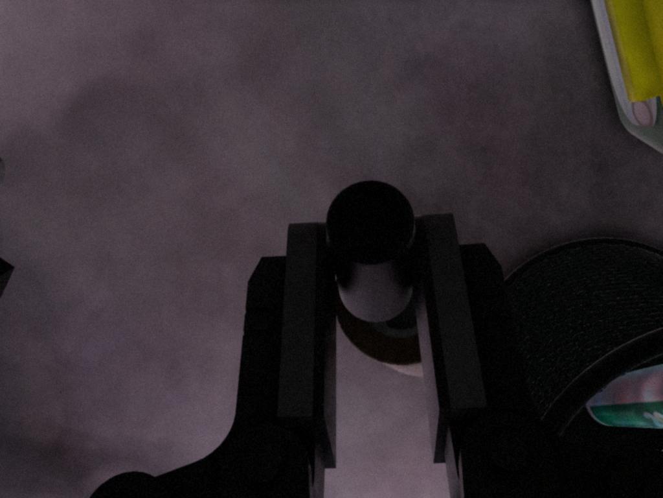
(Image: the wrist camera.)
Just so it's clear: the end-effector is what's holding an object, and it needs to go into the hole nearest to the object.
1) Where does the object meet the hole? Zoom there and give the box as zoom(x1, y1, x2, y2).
zoom(190, 120, 480, 410)
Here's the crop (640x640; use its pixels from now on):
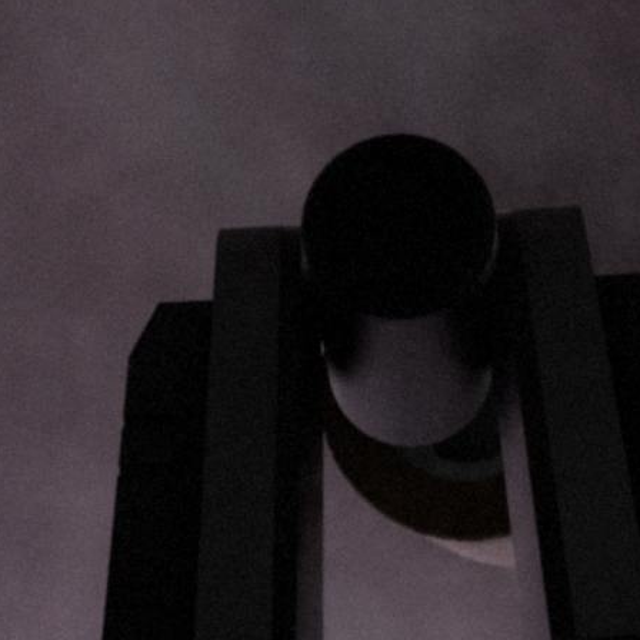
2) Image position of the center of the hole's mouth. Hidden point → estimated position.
[466, 383]
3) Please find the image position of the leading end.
[410, 366]
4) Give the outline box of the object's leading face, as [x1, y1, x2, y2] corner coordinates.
[329, 288, 491, 446]
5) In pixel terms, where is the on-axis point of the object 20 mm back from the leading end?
[405, 311]
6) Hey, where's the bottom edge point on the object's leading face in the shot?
[411, 447]
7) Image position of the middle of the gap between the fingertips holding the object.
[405, 351]
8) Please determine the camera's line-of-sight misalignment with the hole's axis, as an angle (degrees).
13
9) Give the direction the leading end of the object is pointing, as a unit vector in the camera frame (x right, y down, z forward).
[0.08, 0.28, 0.96]
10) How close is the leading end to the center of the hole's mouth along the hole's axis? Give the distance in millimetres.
Can't tell exactly from nearly end-on: about 6 to 24 mm. A side view would help.
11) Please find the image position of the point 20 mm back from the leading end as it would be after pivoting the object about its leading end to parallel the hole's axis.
[366, 320]
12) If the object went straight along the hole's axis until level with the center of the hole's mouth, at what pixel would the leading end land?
[445, 404]
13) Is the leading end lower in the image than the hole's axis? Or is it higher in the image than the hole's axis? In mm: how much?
2.1 mm lower
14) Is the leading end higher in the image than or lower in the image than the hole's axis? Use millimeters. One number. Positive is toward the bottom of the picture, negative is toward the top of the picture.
2.1
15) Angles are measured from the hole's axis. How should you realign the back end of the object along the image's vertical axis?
Tilt it down
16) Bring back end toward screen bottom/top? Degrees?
Toward screen bottom, 2°
